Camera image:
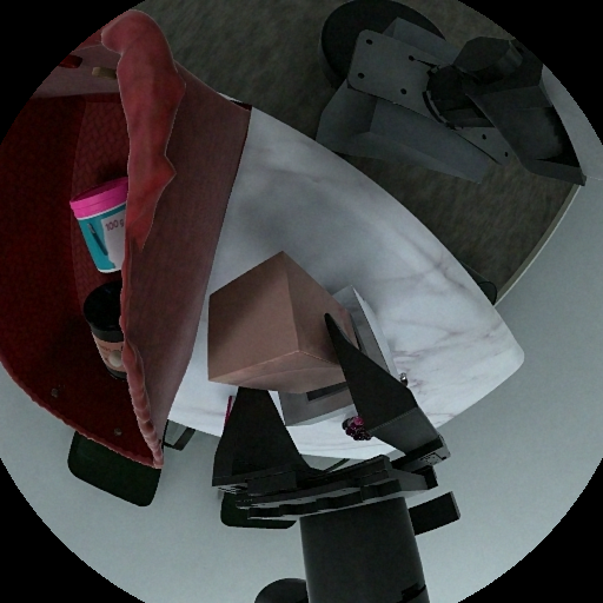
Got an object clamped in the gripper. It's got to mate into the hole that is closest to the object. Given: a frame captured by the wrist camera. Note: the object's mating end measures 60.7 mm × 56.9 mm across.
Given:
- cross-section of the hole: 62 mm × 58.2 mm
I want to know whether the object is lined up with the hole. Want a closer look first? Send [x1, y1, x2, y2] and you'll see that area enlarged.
[170, 230, 410, 470]
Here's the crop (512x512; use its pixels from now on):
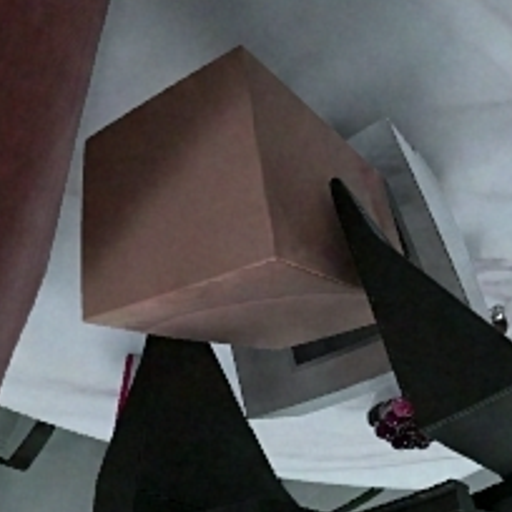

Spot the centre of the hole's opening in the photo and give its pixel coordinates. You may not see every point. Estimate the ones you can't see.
[340, 276]

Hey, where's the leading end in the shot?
[330, 264]

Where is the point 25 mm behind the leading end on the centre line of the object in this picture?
[299, 251]

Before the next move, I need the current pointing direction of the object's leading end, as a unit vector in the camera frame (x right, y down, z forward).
[0.51, 0.37, 0.77]

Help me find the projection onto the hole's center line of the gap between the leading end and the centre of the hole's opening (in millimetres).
11.8

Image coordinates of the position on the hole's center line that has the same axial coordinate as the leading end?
[327, 271]

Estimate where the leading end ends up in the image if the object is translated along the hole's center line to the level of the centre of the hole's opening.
[342, 269]

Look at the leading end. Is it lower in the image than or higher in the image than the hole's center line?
Higher

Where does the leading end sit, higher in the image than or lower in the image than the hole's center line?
Higher

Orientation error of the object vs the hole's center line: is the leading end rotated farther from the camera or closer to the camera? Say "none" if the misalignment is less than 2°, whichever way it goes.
none

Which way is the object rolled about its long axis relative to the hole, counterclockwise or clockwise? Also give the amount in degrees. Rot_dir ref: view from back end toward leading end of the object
6° clockwise

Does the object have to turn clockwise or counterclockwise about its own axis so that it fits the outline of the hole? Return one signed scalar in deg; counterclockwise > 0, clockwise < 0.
6
